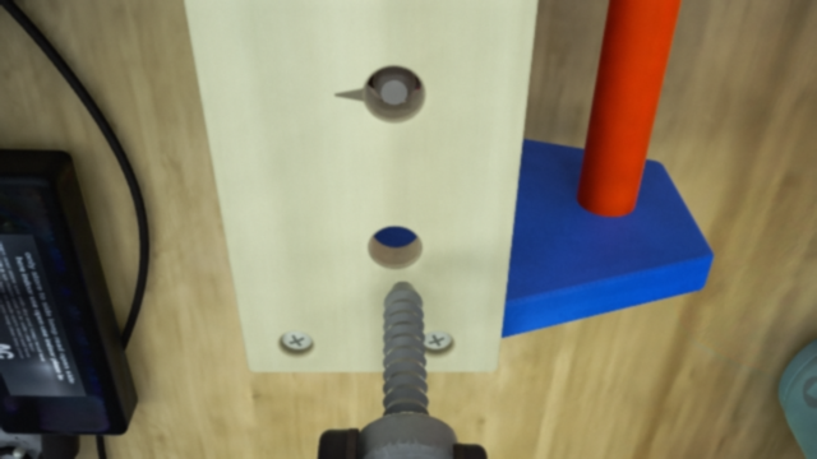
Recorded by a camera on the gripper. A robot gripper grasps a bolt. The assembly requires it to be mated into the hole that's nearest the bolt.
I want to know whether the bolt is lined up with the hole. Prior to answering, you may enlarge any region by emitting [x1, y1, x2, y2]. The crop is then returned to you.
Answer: [310, 230, 520, 440]
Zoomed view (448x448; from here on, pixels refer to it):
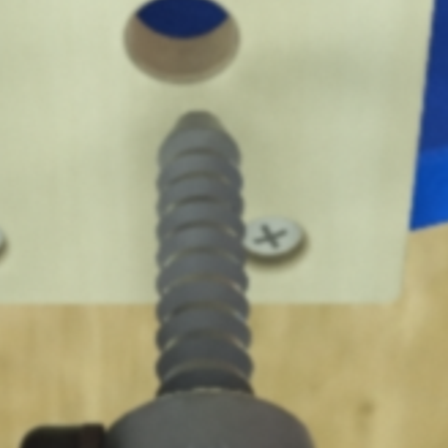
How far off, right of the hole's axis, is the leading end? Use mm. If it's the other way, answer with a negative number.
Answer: 1.9
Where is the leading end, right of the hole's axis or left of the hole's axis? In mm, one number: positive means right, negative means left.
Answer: 1.9
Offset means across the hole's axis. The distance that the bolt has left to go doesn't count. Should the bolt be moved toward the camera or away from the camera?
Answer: toward the camera
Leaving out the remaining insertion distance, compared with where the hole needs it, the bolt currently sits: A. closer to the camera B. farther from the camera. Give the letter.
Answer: B
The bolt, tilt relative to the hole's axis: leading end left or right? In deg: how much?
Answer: 1.0° left
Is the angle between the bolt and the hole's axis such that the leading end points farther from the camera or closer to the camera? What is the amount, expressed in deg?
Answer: 3.9° closer
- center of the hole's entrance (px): (181, 40)
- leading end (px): (198, 128)
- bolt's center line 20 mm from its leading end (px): (201, 268)
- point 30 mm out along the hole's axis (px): (179, 224)
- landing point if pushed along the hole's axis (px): (198, 71)
